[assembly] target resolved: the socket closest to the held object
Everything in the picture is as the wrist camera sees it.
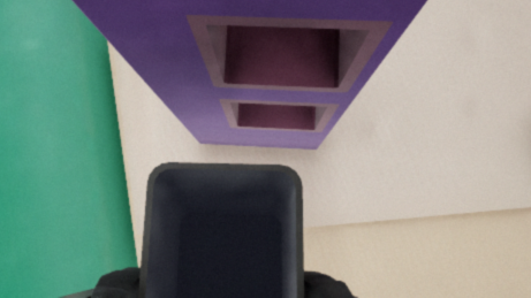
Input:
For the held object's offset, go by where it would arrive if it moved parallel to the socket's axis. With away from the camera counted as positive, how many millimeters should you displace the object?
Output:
-2 mm

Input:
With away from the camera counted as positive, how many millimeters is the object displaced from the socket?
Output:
2 mm

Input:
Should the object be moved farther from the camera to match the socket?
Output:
No

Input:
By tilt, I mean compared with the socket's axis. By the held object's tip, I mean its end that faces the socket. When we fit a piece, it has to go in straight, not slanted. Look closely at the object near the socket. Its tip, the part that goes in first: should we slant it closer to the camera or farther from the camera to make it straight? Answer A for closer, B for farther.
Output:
A

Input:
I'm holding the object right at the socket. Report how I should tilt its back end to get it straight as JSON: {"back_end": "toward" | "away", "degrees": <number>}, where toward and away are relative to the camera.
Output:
{"back_end": "away", "degrees": 9.4}

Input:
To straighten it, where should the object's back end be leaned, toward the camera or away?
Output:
It should be leaned away from the camera.

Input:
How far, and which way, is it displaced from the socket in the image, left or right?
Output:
11 mm left

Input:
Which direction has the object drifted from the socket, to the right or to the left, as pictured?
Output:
It has drifted to the left.

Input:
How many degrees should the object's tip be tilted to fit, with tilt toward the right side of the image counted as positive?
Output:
2.0°
